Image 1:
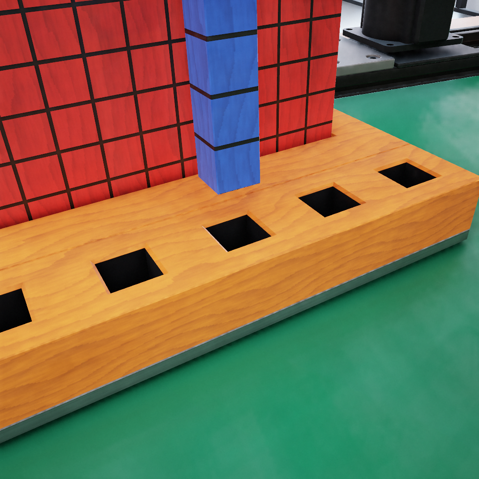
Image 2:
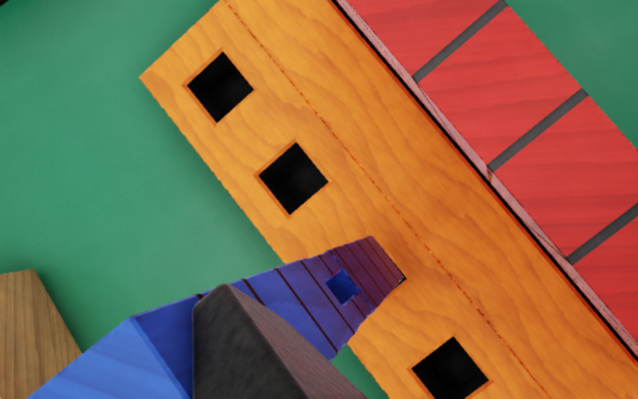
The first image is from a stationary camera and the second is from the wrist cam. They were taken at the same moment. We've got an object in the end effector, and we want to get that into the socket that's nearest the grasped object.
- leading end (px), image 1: [228, 180]
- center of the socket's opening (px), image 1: [237, 229]
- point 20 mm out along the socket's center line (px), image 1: [235, 172]
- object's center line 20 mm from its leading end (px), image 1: [225, 115]
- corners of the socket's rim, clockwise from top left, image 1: [202, 225], [247, 210], [274, 234], [227, 250]
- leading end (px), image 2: [367, 271]
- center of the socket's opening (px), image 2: [368, 274]
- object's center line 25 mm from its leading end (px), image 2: [352, 281]
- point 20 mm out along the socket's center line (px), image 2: [356, 283]
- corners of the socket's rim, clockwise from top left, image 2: [329, 269], [372, 234], [409, 279], [365, 314]
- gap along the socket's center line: 0.016 m
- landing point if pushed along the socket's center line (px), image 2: [376, 265]
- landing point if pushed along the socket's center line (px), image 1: [230, 225]

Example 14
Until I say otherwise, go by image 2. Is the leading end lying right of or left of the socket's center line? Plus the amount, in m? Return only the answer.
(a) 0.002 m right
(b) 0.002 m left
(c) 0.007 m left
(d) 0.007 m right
a

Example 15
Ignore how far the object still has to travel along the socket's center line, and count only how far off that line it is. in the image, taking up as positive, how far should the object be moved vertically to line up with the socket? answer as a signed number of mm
-3 mm

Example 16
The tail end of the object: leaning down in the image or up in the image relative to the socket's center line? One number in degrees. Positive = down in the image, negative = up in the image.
-1

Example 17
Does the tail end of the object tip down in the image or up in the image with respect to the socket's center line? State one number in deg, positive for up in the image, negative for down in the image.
1

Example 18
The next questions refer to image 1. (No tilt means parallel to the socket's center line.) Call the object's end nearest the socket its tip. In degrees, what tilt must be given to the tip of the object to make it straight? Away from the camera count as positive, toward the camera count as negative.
+2°
